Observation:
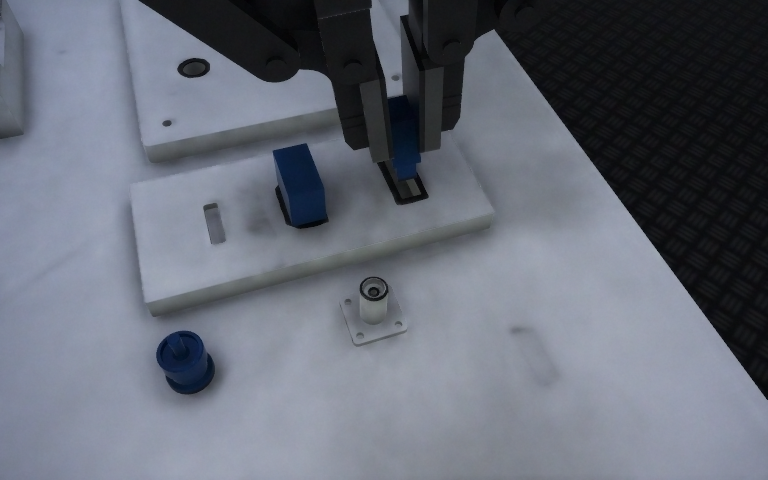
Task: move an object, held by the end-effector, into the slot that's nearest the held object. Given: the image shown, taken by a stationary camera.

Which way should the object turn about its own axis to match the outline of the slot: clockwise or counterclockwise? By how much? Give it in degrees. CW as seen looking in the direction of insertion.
counterclockwise, 6 degrees
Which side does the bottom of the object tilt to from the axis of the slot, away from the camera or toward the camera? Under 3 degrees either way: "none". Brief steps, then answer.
If it were straight, the object would be seen about 44° from end-on
It's seen about 35° from end-on
Its top leans 44 - 35 = 9° toward the camera, so its bottom points away from the camera
Final answer: away
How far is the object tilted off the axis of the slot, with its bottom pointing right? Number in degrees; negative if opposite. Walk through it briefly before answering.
Bottom at (400, 158)
20 mm back along its center line: (397, 121)
If it were straight, that would be at (404, 114)
The difference has a component of 5.5 px left
At about 3.18 px/mm, that's 5.5 / 3.18 = 1.7 mm
Its top leans asin(1.7 / 20) = 5° that way, so its bottom points right
Final answer: 5
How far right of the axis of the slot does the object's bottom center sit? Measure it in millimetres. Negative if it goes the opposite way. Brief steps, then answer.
Bottom at (400, 158), slot at (402, 176)
Gap along the axis ≈ 7.8 mm
Pushed straight in, it lands at (399, 174)
Its miss has a component of 3.2 px left
Scale that way ≈ 2.84 px/mm
Offset = 3.2 / 2.84 = 1.1 mm
Final answer: -1.1
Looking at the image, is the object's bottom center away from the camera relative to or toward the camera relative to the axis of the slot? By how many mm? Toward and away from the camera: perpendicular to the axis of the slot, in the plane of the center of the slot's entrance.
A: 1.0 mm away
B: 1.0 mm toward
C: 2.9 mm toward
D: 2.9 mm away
A
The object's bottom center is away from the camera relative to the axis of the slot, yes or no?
yes
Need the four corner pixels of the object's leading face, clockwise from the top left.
(385, 140), (403, 135), (416, 177), (397, 182)
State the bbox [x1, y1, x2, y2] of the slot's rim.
[383, 155, 422, 199]
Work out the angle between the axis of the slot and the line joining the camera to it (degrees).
42 degrees
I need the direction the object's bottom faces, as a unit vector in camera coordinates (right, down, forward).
[0.07, 0.47, 0.88]
